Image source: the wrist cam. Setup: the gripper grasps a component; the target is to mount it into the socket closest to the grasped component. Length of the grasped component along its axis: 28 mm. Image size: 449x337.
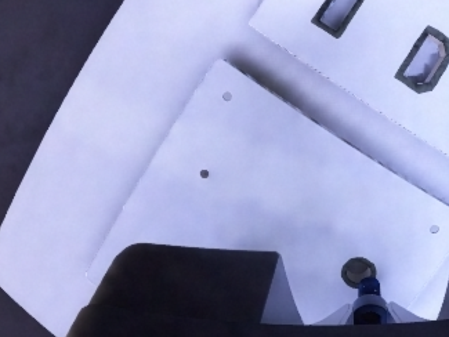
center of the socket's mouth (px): [358, 273]
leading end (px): [369, 285]
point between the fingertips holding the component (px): [368, 312]
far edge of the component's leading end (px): [370, 294]
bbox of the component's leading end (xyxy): [358, 276, 380, 294]
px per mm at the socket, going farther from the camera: 2.4
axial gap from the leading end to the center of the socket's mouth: 0.7 mm
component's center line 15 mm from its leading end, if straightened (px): [372, 302]
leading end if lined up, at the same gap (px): [359, 274]
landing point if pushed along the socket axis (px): [369, 284]
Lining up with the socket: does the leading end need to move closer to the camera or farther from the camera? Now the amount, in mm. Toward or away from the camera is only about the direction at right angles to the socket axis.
5.4 mm closer
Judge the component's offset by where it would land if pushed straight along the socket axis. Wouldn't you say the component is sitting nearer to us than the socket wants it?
No
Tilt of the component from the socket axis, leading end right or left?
right
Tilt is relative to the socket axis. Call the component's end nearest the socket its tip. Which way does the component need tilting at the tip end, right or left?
Left
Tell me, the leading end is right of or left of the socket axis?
right
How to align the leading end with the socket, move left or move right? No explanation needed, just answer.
left
